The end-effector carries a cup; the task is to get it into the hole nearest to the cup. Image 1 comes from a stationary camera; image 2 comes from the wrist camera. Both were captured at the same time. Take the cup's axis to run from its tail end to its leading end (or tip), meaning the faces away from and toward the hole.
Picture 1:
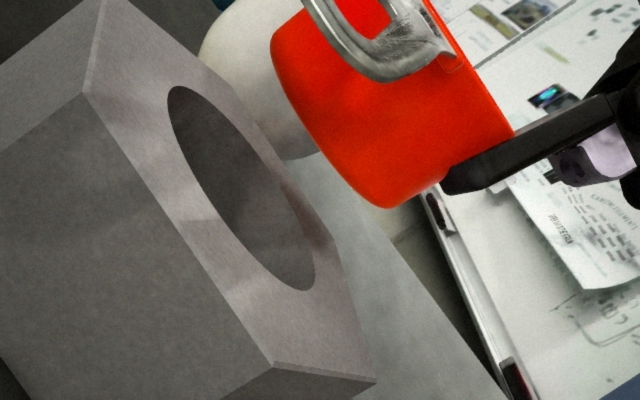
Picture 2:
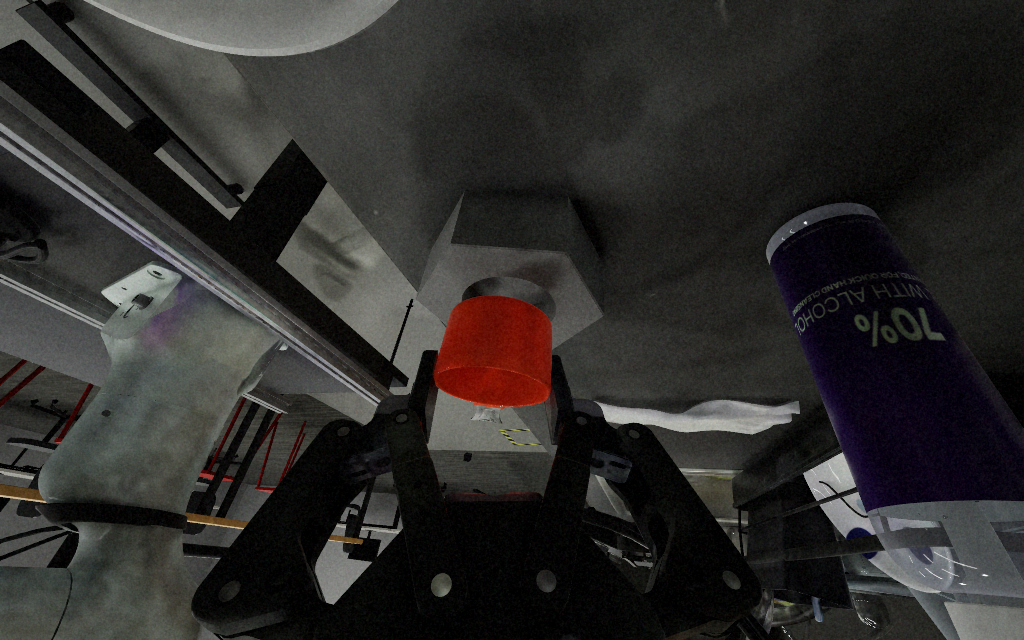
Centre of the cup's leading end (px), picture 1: (329, 124)
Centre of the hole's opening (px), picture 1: (246, 186)
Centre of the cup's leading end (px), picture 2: (501, 321)
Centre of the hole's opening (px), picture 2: (508, 308)
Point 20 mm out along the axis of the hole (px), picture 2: (504, 338)
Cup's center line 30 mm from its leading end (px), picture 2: (493, 378)
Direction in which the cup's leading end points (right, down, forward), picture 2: [0.11, -0.87, 0.49]
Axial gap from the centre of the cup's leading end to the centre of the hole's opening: 21.0 mm
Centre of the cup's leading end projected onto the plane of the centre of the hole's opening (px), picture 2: (506, 288)
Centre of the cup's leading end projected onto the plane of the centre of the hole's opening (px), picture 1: (259, 171)
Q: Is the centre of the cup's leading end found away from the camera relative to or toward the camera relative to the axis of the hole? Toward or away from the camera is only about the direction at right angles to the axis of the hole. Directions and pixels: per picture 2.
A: Toward
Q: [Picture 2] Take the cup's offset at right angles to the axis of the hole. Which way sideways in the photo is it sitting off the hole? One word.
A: left
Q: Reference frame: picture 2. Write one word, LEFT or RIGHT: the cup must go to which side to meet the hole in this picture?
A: RIGHT
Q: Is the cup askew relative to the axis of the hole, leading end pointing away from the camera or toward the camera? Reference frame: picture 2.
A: Toward
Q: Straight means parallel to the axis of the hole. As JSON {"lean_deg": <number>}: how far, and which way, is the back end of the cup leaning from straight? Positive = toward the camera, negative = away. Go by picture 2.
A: {"lean_deg": -4}
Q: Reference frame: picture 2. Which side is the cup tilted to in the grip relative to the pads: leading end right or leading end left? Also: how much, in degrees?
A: Right, 7°
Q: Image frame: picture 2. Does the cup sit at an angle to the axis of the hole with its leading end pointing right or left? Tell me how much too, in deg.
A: 0°
